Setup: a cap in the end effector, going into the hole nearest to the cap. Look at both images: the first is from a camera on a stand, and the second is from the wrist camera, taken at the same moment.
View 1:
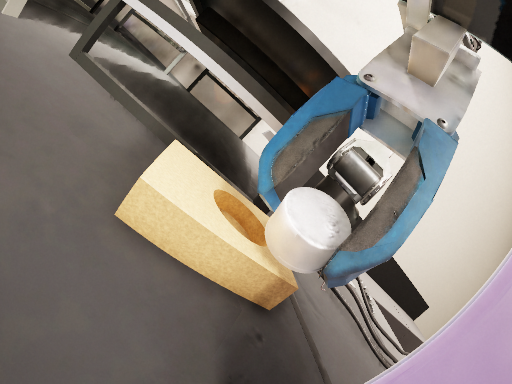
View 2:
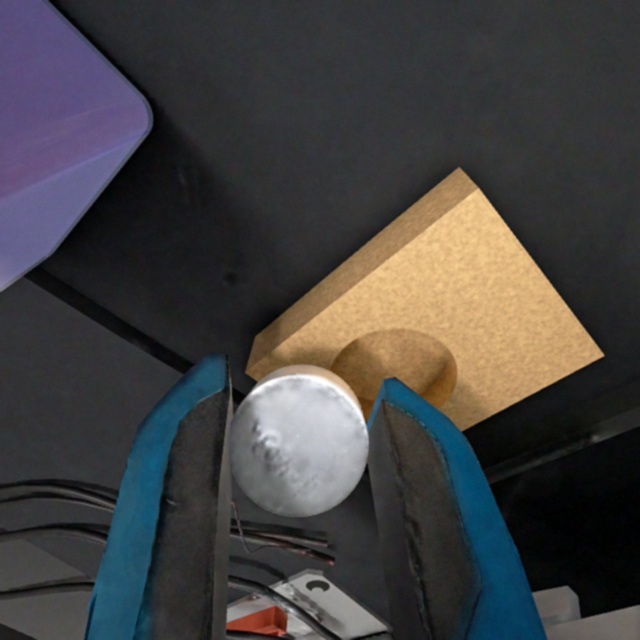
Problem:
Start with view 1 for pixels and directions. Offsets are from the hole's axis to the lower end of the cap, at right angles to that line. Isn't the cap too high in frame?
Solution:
No

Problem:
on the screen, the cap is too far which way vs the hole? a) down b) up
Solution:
a

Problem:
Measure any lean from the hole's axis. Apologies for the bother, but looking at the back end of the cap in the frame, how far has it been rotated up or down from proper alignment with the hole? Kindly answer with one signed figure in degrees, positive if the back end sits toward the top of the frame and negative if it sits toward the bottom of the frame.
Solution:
+8.5°

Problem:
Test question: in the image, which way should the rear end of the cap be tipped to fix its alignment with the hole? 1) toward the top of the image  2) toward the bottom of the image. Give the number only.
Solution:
2

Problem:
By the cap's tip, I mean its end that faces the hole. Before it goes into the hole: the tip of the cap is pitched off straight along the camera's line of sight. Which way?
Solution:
Away from the lens

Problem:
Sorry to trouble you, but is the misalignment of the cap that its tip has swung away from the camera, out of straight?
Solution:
Yes

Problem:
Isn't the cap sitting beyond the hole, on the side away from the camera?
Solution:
Yes

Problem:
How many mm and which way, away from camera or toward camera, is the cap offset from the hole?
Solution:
1.7 mm away from the camera.

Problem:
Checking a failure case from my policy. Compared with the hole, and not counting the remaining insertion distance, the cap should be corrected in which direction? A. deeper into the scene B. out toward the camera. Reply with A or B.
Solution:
B
